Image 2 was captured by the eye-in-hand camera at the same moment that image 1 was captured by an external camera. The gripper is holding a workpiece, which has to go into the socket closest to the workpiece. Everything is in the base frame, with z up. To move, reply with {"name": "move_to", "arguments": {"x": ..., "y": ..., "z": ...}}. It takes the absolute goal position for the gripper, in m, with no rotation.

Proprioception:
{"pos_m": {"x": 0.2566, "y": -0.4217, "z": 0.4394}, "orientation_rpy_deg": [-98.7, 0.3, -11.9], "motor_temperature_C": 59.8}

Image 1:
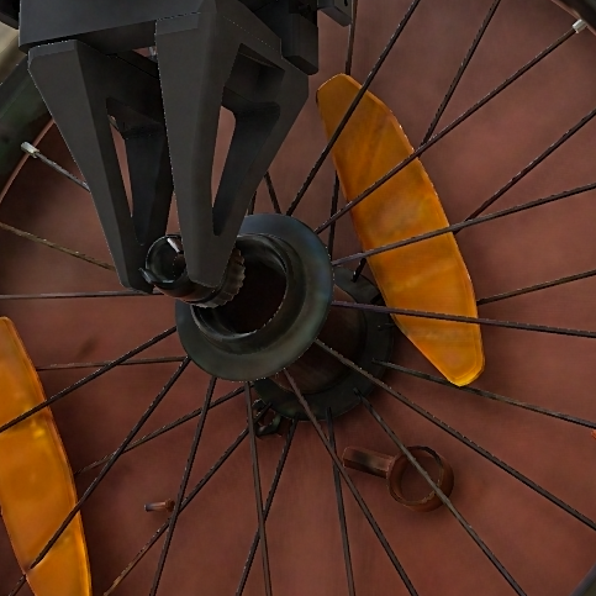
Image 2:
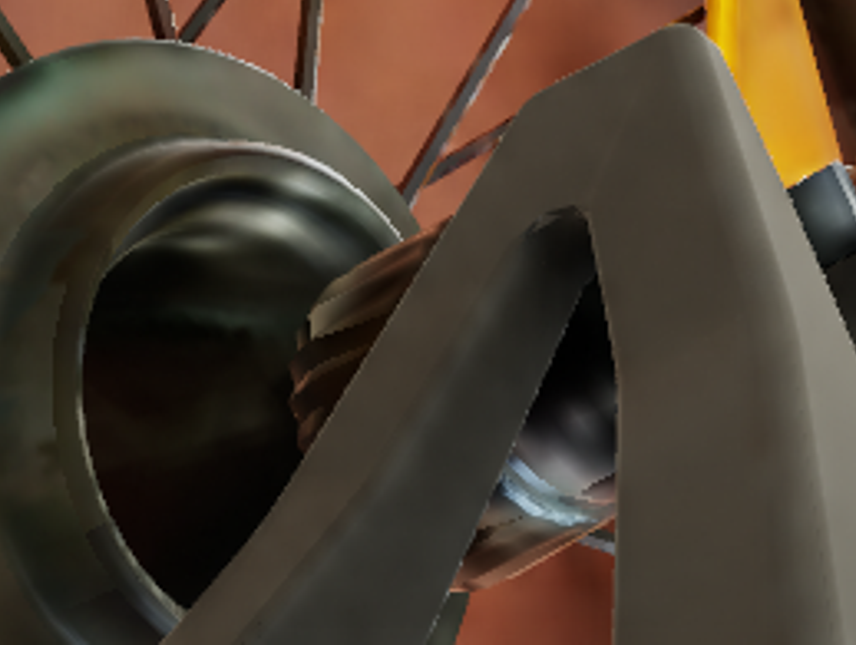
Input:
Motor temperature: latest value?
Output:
59.8 C
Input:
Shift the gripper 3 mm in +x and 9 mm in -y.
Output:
{"name": "move_to", "arguments": {"x": 0.2596, "y": -0.4307, "z": 0.4394}}
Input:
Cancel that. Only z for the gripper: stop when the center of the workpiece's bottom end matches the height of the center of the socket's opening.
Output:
{"name": "move_to", "arguments": {"x": 0.2566, "y": -0.4217, "z": 0.4314}}
